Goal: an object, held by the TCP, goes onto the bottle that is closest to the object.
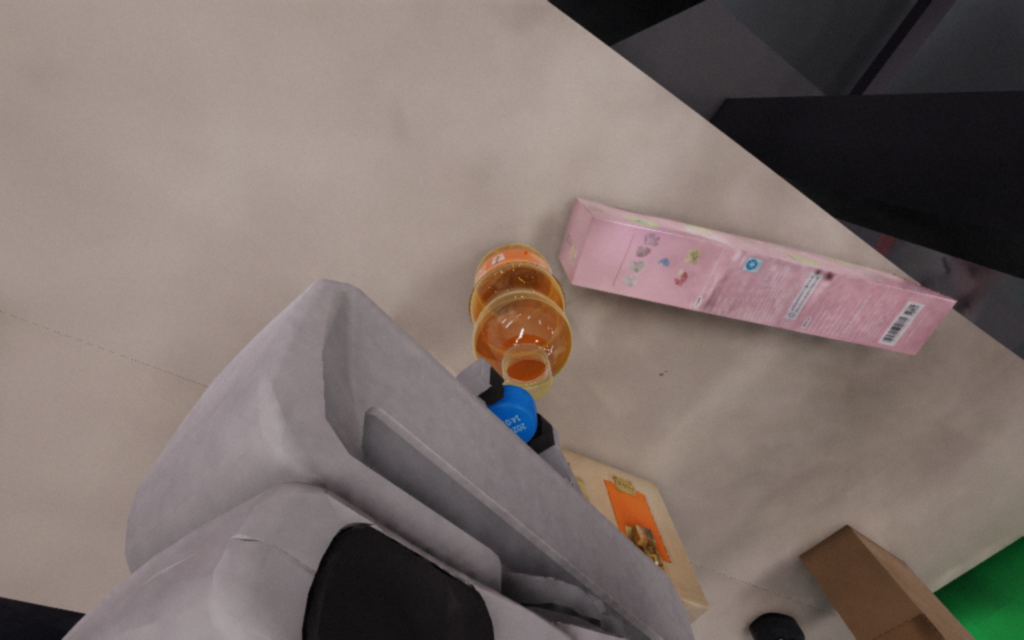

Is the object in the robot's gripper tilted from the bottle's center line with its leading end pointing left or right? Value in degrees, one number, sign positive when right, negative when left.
+1
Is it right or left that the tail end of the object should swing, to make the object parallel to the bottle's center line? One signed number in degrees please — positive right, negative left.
+1
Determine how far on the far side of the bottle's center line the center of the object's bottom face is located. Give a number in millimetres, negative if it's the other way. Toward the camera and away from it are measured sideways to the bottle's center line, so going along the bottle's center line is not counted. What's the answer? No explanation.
+4
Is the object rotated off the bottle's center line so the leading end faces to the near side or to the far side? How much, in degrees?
0°
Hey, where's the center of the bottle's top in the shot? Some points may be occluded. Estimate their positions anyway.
(527, 374)
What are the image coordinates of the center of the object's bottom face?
(506, 408)
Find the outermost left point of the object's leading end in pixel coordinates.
(477, 410)
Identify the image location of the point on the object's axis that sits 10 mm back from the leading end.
(507, 421)
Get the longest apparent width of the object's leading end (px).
58 px
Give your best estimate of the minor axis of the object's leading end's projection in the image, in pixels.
47 px
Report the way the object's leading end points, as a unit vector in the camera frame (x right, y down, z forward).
[-0.03, -0.44, 0.90]
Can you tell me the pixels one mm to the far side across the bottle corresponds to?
1.6
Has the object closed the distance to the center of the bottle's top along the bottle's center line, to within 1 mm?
No
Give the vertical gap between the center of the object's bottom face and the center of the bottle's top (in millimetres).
21 mm
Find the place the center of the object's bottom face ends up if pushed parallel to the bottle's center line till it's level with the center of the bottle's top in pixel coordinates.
(505, 382)
